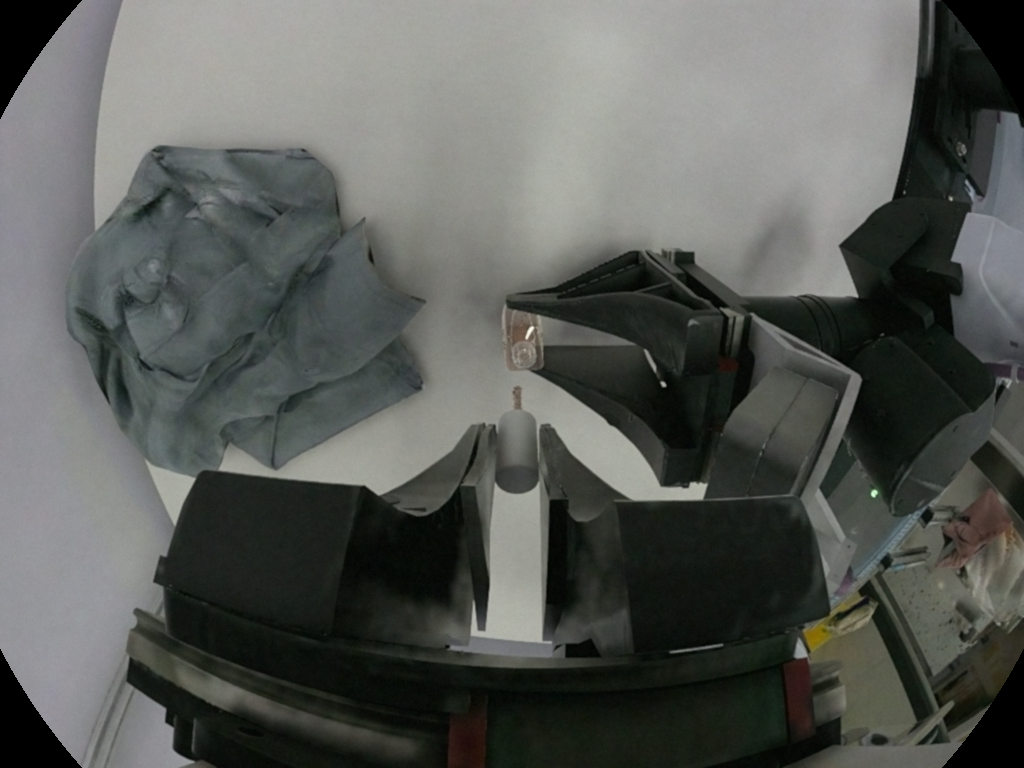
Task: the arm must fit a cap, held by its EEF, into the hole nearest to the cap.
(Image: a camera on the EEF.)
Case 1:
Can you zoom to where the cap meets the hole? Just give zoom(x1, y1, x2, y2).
zoom(470, 330, 590, 450)
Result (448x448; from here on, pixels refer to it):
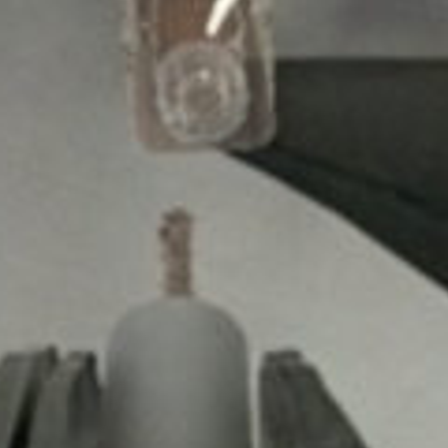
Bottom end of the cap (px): (177, 218)
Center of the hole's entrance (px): (202, 107)
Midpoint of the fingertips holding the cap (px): (174, 272)
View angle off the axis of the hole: 26 degrees
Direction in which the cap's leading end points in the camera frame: [0.02, -0.55, 0.84]
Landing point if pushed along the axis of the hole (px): (177, 135)
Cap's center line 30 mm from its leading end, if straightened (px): (177, 372)

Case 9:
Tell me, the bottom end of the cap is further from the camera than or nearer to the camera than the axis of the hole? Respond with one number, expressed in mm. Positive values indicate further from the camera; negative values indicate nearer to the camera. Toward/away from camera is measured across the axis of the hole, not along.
4

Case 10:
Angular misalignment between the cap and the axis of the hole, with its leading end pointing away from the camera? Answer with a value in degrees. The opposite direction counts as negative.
-4

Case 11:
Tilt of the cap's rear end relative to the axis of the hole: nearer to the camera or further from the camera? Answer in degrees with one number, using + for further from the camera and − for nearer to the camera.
4
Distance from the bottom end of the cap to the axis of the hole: 5 mm
